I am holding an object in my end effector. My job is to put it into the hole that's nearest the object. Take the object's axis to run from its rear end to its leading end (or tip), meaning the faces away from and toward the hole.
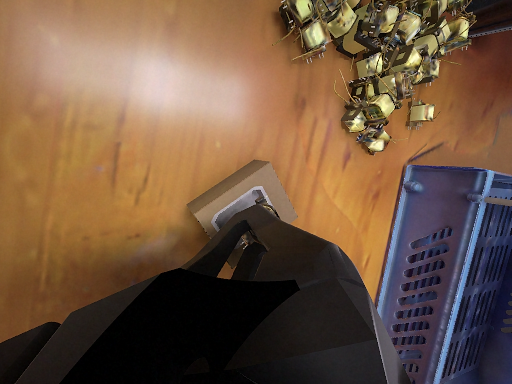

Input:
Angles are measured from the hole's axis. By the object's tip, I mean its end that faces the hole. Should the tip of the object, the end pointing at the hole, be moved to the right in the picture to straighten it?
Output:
Yes
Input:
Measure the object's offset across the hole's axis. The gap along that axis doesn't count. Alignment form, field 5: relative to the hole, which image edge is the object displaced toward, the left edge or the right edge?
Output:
Left edge
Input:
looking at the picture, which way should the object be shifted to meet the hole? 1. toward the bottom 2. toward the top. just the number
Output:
1
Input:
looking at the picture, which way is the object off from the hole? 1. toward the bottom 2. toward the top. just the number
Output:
2
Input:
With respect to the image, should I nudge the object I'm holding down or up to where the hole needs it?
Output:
down
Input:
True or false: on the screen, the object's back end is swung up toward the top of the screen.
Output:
True
